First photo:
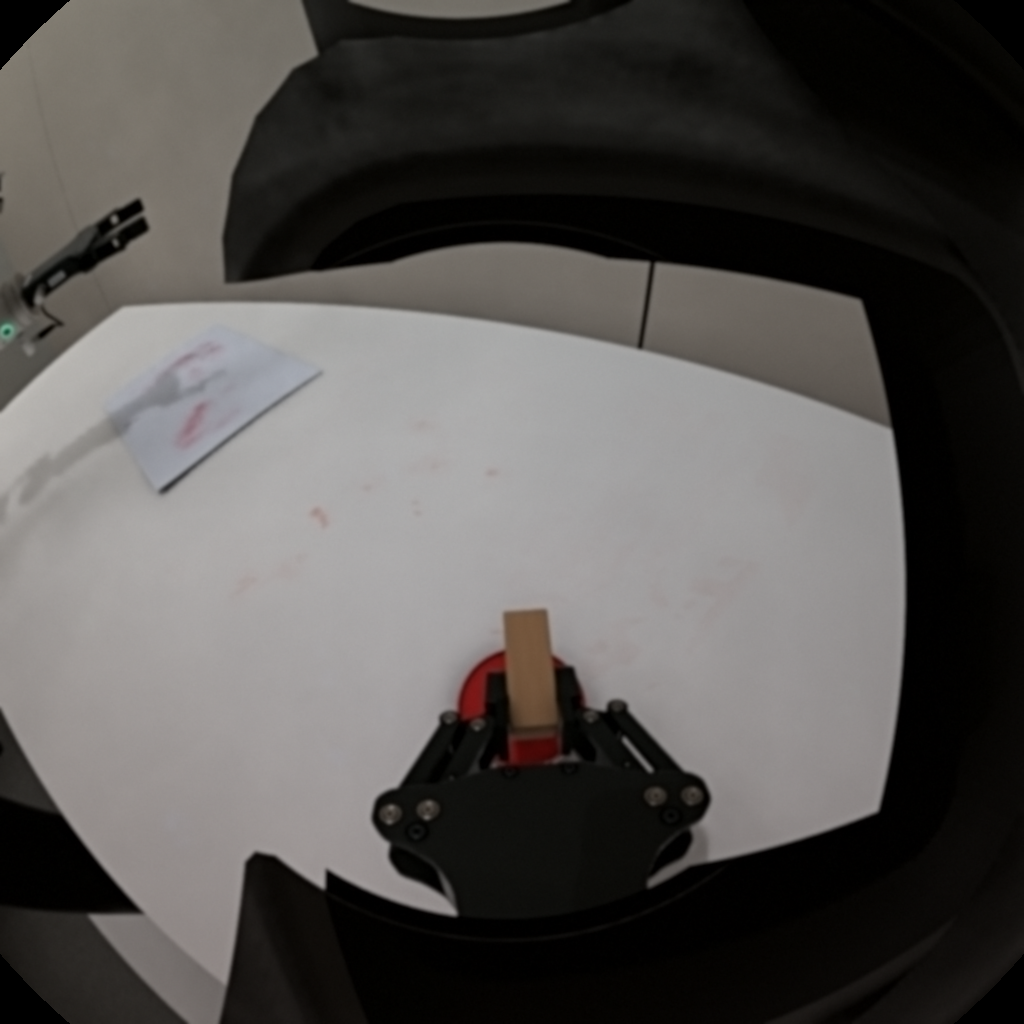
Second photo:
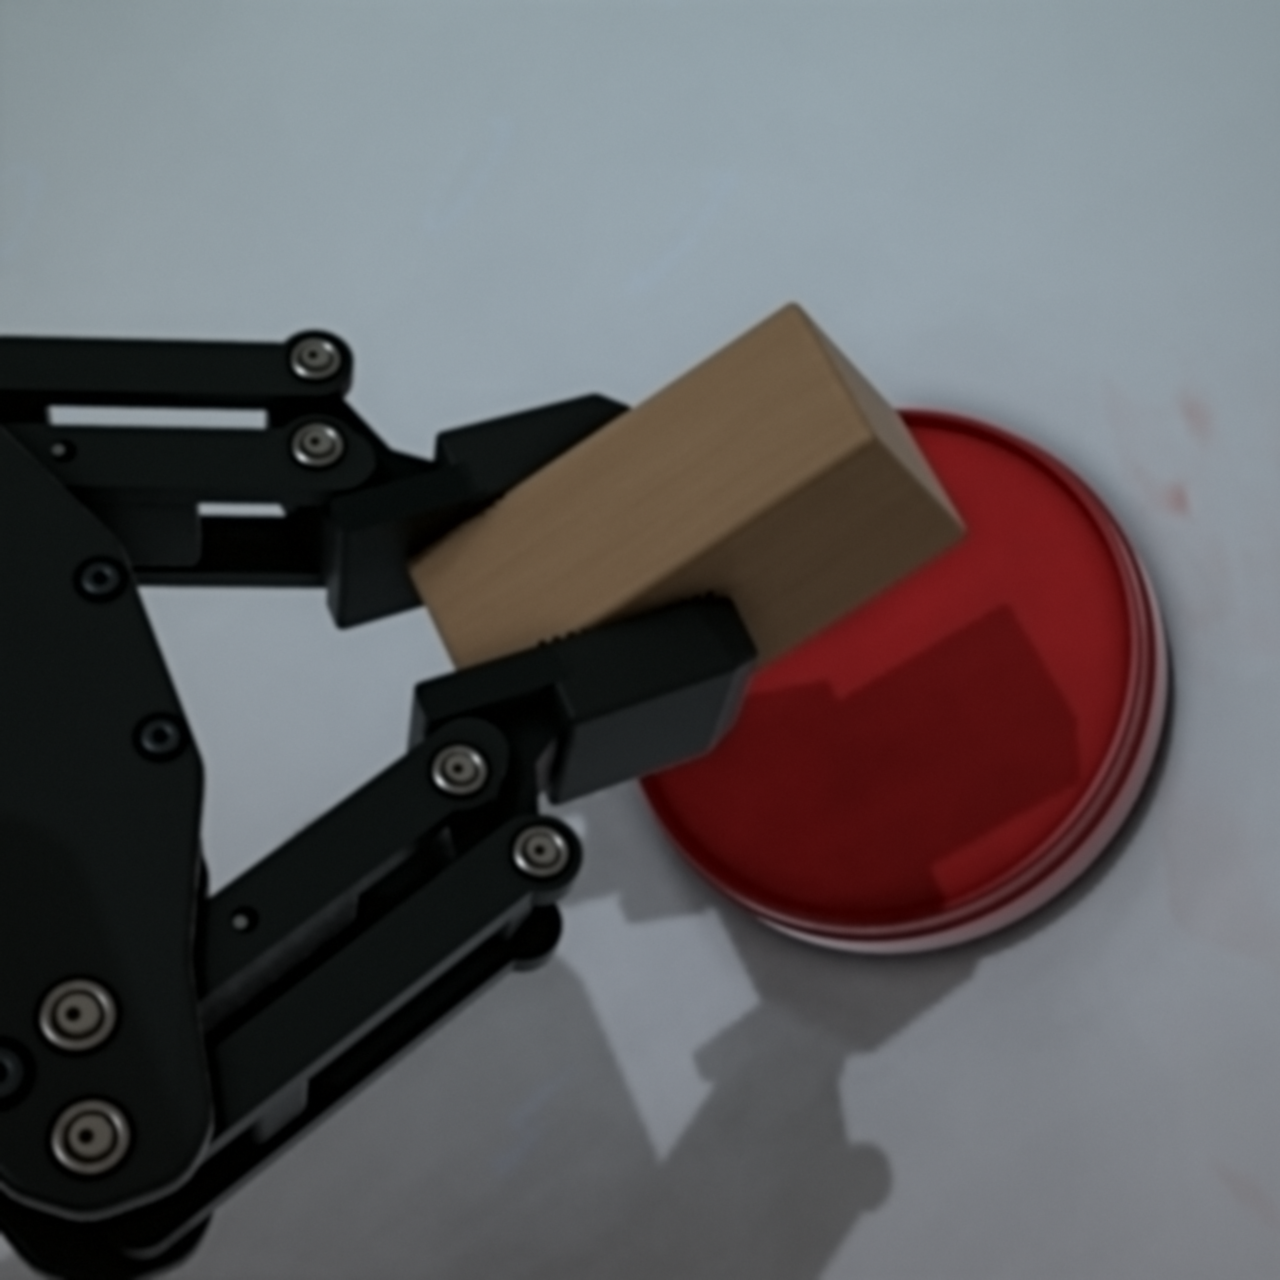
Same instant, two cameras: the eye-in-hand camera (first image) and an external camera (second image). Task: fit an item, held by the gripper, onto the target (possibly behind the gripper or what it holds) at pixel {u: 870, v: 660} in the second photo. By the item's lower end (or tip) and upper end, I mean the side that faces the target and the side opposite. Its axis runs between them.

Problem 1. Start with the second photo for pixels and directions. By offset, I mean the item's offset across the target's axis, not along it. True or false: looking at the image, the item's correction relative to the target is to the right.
True

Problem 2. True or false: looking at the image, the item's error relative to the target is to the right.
False

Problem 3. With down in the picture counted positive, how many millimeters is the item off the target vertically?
4.1 mm

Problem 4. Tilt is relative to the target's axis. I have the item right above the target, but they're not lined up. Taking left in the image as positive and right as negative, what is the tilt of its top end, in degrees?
2.5°

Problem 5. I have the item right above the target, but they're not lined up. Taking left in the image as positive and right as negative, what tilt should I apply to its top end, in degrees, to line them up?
-2.5°

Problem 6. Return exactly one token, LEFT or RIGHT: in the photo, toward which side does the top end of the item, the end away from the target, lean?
LEFT
